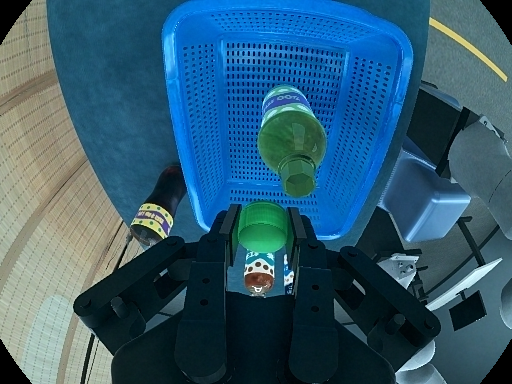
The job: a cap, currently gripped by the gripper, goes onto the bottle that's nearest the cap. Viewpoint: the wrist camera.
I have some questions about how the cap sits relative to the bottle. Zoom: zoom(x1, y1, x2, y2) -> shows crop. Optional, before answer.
zoom(180, 150, 330, 300)
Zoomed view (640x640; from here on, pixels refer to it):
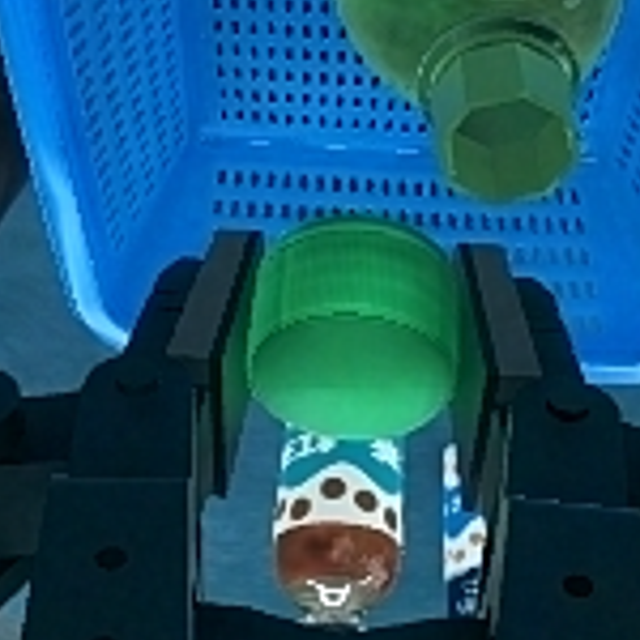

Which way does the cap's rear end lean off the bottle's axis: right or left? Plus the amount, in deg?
0.1° left

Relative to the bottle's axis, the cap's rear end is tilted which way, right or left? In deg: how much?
0.1° left

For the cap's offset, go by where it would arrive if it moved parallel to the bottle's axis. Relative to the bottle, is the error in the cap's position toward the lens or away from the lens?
Away from the lens

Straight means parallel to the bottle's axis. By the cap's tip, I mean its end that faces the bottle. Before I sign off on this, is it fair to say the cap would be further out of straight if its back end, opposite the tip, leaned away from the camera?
No

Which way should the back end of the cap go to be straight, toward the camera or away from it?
Away from the camera, by 3.6°.

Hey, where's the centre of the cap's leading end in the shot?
(357, 289)

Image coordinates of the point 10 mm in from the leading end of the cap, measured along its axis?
(353, 339)

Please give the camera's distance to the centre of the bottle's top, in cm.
14.5 cm

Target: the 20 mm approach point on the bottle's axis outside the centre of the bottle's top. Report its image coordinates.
(521, 238)

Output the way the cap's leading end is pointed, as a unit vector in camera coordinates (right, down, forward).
[0.07, -0.62, 0.78]

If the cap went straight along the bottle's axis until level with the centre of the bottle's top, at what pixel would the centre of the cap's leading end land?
(362, 183)

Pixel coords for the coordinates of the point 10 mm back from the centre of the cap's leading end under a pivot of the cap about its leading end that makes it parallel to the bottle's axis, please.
(354, 342)
